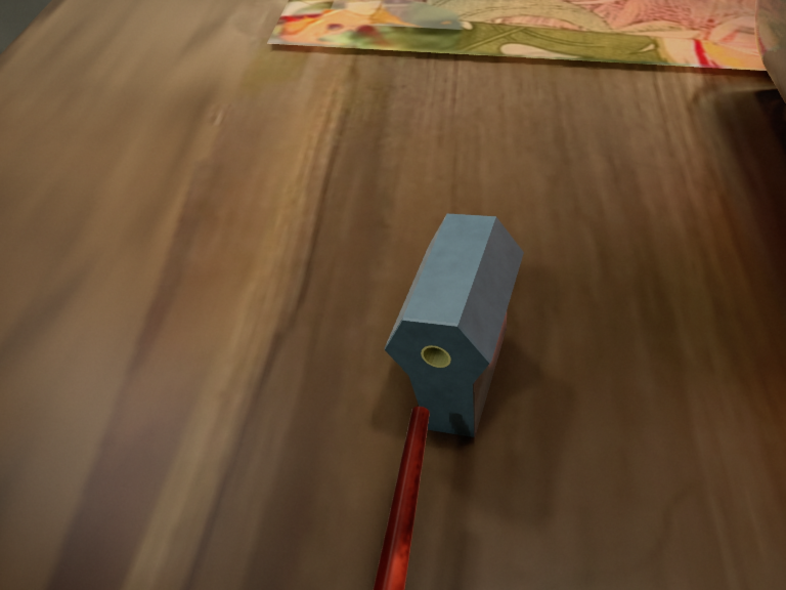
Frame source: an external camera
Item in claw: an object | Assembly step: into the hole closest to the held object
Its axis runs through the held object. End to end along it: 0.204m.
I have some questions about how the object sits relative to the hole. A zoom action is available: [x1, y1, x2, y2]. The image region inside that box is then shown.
[270, 330, 520, 580]
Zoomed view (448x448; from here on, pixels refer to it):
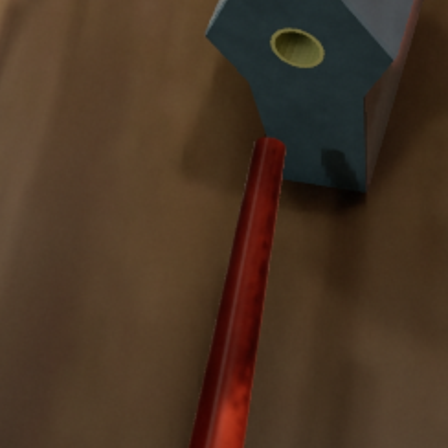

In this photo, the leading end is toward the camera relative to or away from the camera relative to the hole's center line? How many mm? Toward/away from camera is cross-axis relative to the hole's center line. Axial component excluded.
4 mm away

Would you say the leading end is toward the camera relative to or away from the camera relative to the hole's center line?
Away

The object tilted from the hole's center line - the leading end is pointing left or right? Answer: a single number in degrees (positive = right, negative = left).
-7.6
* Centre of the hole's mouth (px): (297, 48)
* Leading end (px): (271, 140)
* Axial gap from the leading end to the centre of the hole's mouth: 10 mm
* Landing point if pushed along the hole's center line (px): (296, 69)
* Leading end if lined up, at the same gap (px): (271, 118)
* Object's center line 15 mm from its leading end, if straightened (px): (228, 259)
